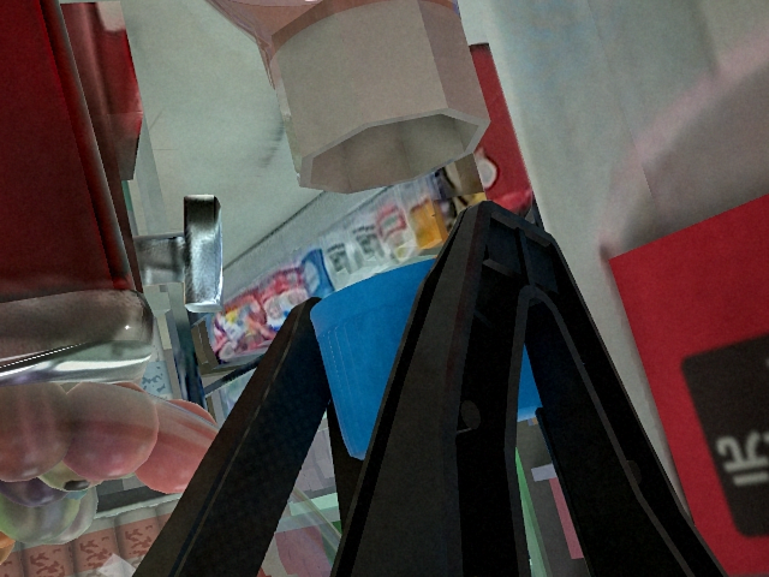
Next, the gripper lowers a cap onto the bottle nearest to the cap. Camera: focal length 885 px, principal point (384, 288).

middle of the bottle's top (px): (392, 155)
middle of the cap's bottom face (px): (426, 287)
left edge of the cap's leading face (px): (311, 317)
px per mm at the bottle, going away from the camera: 2.7
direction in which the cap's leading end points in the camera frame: [-0.24, -0.95, 0.20]
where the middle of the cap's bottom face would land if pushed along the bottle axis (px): (395, 174)
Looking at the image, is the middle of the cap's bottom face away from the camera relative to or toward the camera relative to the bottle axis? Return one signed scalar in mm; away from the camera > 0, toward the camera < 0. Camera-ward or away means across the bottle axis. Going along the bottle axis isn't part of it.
7.7
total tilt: 0°
